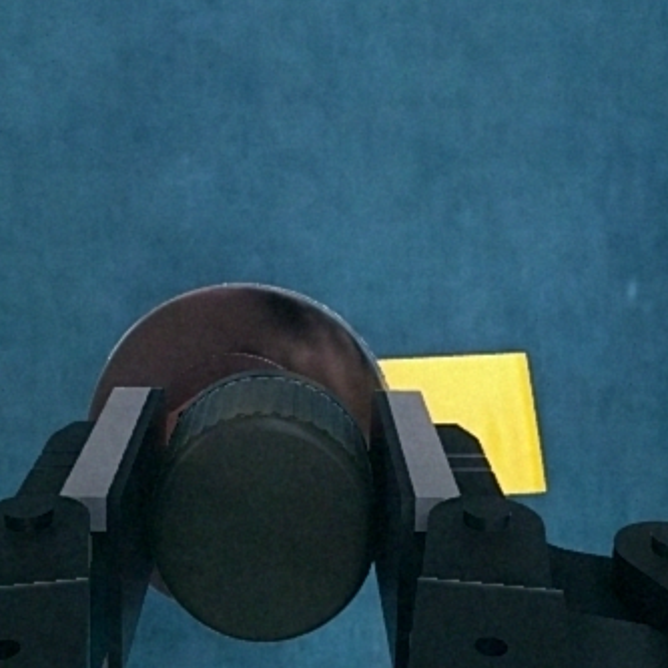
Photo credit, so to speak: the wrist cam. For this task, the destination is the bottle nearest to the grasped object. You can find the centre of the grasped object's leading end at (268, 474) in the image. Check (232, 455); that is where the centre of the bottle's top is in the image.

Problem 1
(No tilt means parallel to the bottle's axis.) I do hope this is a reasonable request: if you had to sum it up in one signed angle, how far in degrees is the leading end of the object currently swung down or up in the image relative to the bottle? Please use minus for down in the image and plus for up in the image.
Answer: +17°
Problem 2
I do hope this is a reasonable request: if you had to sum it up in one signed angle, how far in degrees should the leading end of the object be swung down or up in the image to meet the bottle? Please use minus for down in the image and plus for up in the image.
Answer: -17°
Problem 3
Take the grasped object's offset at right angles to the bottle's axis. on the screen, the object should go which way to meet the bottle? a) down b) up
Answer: b
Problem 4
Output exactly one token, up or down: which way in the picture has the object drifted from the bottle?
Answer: down
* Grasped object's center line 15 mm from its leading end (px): (264, 517)
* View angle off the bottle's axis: 3°
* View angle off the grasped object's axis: 21°
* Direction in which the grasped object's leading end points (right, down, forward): [-0.05, -0.11, 0.99]
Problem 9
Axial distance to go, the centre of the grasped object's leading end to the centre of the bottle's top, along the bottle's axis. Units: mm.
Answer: Unclear when looking along the axis: roughly 0 to 12 mm. A look from the side would help.
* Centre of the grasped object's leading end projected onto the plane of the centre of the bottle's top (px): (268, 471)
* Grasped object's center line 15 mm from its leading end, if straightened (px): (268, 482)
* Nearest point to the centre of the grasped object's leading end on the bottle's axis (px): (230, 457)
